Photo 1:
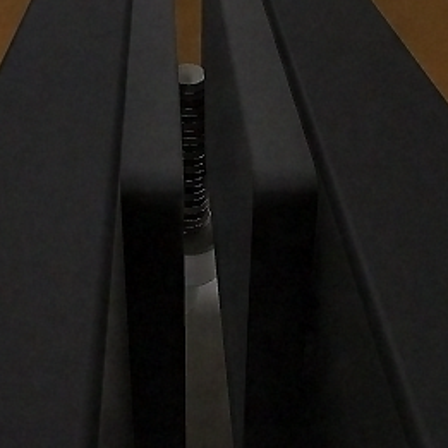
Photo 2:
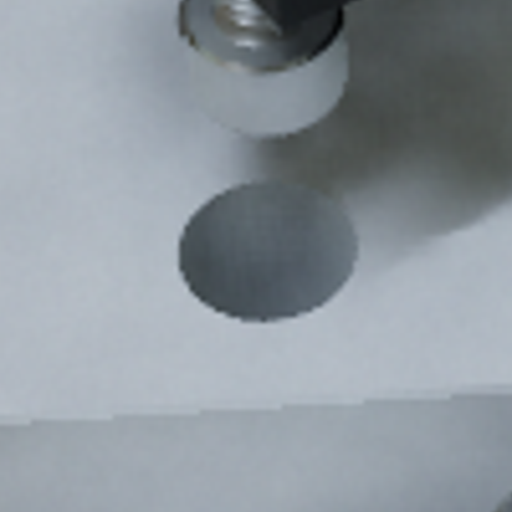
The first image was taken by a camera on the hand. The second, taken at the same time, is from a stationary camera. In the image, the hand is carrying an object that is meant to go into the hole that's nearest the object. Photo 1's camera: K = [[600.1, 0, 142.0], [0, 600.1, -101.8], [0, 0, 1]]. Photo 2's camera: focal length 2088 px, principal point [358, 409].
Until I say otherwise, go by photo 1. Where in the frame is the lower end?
[189, 256]
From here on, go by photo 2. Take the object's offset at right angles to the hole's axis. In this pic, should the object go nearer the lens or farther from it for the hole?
Nearer
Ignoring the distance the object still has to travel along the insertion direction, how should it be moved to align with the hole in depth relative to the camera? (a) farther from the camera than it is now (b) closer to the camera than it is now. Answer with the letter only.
b
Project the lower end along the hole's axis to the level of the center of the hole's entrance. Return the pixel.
[279, 186]
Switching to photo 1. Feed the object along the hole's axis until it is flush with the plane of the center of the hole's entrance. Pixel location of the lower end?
[188, 307]
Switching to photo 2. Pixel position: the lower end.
[269, 82]
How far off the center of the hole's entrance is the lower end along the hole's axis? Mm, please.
8.6 mm
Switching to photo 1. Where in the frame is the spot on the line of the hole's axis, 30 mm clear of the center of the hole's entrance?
[159, 92]
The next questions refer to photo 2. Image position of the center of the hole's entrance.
[267, 249]
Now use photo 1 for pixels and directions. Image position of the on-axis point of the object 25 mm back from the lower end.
[188, 82]
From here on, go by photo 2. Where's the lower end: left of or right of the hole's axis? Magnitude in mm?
Right, 1.1 mm
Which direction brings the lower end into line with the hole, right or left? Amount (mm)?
Left, 1.1 mm
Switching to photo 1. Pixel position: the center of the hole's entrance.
[159, 284]
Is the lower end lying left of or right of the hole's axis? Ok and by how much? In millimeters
Right, 3.7 mm
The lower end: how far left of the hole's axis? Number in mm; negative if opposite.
-3.7
